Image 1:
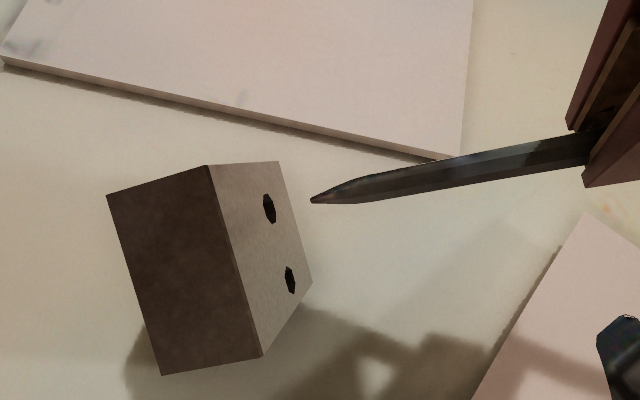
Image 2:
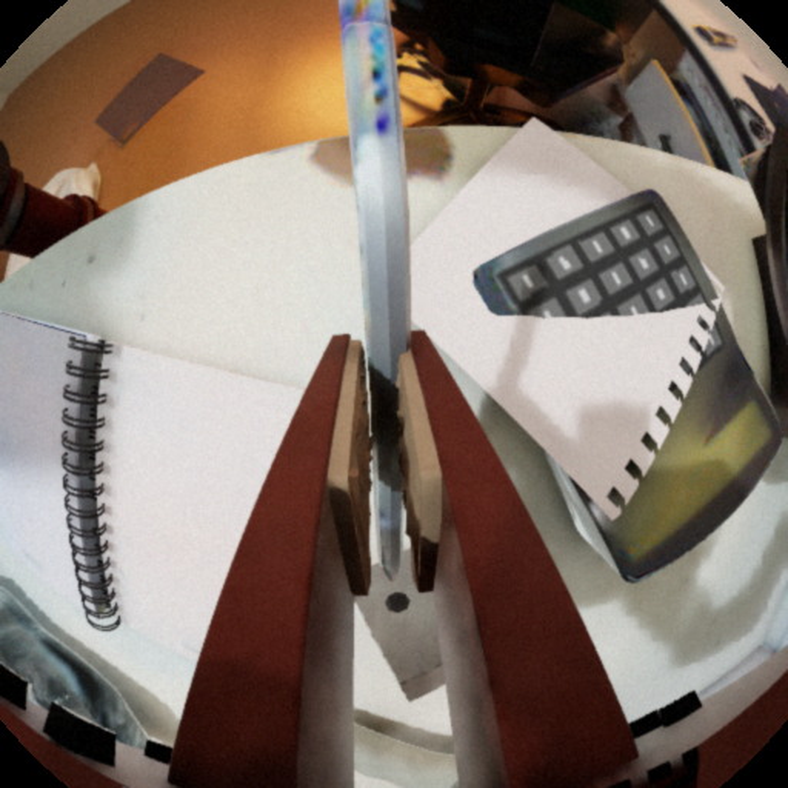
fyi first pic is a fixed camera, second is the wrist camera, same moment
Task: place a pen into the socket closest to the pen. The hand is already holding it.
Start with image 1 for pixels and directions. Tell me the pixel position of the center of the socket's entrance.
[269, 208]

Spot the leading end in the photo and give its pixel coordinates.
[310, 200]

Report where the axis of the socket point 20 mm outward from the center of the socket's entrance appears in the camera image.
[337, 190]

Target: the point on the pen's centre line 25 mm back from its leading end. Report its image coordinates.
[396, 182]

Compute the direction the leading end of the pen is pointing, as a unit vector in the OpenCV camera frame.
[-0.90, 0.19, 0.39]

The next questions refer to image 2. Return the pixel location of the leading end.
[392, 580]

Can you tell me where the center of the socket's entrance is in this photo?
[397, 602]

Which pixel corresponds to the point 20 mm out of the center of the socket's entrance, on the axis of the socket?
[389, 572]

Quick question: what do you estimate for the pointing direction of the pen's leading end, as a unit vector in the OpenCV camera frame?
[0.03, 0.83, 0.56]

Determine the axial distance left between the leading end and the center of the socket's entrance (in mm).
11.4

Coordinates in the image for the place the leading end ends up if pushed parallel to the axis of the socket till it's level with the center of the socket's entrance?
[396, 596]

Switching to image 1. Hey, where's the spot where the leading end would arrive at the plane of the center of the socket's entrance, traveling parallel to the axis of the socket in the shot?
[273, 210]

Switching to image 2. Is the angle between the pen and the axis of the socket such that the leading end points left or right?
Left

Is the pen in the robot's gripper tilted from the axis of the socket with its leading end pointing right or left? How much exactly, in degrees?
4.7° left

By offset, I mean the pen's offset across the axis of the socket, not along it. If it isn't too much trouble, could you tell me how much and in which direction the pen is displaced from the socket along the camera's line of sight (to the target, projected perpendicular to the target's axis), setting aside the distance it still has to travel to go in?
2.8 mm away from the camera

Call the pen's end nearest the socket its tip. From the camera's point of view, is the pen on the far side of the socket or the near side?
The far side

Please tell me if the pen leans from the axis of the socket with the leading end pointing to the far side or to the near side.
Far side

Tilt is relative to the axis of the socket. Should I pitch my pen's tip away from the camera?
No.

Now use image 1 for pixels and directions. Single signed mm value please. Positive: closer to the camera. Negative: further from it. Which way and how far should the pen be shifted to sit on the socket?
2.7

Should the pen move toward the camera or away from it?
toward
